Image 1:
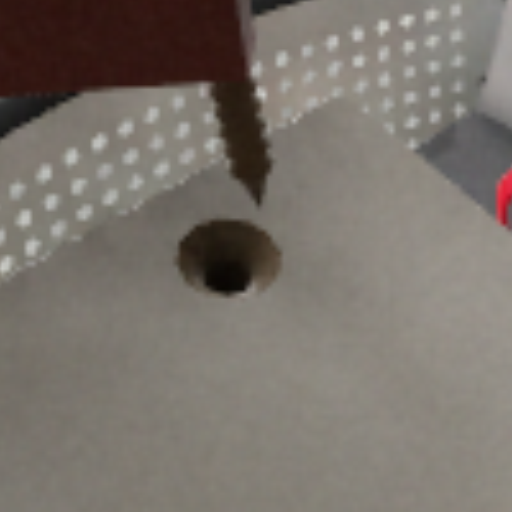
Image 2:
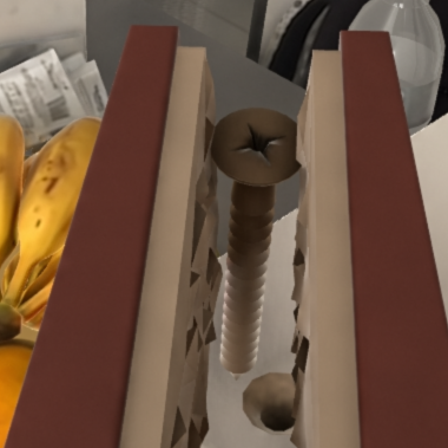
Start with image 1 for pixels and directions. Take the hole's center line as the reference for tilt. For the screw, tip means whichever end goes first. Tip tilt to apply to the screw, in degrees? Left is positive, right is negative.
+12.9°
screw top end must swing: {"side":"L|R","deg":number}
{"side":"R","deg":12.9}
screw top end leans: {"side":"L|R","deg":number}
{"side":"L","deg":12.9}
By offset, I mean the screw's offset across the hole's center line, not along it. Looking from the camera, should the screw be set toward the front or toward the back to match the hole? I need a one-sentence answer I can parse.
It should be set toward the front.
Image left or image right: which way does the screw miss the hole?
Image right
